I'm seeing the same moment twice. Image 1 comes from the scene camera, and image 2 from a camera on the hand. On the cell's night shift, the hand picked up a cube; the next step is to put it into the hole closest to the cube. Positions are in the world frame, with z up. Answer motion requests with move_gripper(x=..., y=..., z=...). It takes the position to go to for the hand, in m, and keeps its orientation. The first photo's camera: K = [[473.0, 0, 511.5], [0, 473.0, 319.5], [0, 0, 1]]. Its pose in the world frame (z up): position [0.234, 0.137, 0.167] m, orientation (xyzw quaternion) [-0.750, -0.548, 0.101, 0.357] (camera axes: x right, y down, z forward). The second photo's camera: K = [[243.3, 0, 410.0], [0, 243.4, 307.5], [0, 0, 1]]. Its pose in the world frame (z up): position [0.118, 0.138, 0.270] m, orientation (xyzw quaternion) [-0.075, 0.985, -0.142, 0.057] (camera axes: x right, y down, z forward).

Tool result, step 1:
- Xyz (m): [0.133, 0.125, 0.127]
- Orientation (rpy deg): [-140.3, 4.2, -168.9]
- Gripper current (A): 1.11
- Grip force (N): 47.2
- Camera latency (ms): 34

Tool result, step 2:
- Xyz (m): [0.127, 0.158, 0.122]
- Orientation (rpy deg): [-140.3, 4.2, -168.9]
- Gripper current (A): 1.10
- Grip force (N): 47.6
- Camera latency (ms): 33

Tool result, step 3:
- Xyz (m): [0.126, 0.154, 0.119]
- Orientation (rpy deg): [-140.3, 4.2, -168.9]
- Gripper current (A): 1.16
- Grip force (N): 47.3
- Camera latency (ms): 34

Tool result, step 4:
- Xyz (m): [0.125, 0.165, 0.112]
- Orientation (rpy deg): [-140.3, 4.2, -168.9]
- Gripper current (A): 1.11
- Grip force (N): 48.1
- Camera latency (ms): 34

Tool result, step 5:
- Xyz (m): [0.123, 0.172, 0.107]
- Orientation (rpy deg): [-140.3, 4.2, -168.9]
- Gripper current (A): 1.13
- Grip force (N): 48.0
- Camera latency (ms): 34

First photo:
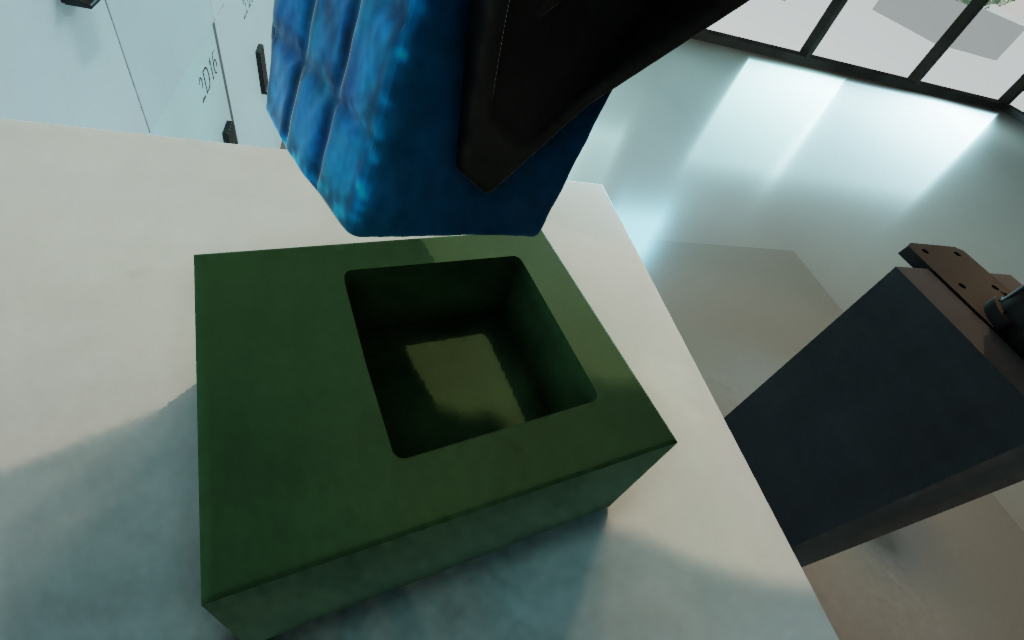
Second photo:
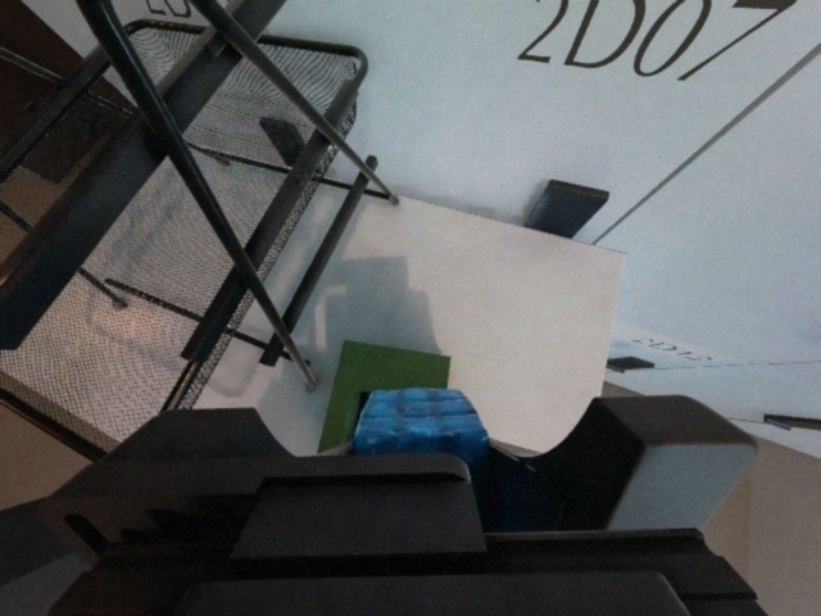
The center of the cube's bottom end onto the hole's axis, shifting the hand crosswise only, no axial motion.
move_gripper(x=0.152, y=0.187, z=0.107)
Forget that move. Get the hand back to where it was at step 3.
move_gripper(x=0.126, y=0.154, z=0.119)
